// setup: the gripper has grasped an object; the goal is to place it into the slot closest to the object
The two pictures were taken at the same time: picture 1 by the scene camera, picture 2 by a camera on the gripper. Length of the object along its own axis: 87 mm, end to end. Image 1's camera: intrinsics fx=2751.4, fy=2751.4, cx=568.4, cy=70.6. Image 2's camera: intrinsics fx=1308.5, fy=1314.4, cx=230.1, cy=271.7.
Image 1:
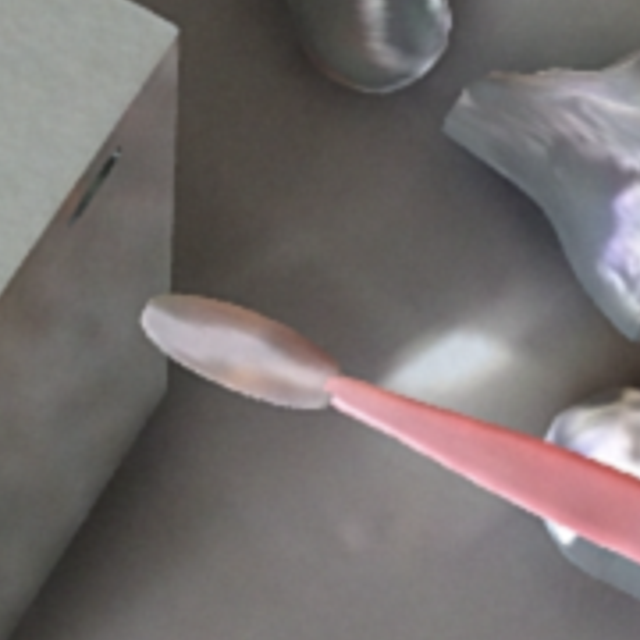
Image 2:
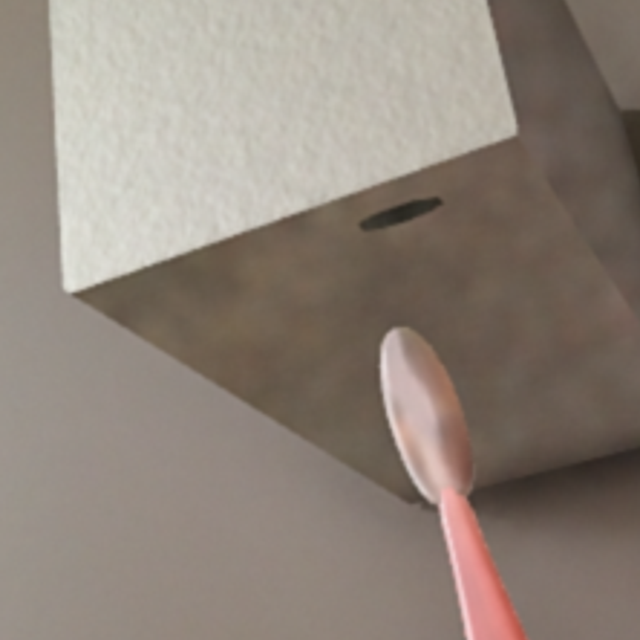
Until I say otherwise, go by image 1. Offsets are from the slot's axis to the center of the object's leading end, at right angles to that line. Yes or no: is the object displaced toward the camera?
No

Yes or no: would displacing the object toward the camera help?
Yes

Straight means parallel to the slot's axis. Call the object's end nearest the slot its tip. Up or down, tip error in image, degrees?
Down 6°

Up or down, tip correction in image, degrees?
Up 6°

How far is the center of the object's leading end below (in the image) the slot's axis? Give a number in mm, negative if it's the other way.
6.5

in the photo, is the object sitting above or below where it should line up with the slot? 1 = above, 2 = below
2

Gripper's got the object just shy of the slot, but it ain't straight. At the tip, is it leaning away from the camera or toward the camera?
Toward

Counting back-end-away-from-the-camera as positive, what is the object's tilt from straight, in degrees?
3 degrees
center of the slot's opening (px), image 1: (94, 187)
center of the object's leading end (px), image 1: (145, 310)
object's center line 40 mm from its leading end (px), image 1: (609, 504)
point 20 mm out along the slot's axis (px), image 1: (316, 310)
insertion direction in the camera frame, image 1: [-0.88, -0.47, 0.09]
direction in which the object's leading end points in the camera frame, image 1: [-0.92, -0.38, 0.01]
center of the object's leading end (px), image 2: (397, 331)
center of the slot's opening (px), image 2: (400, 214)
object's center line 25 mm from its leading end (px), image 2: (483, 598)
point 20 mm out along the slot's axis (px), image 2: (440, 428)
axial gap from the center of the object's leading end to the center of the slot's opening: 7.4 mm
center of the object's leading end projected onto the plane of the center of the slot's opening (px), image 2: (384, 260)
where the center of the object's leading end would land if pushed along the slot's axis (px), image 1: (66, 266)
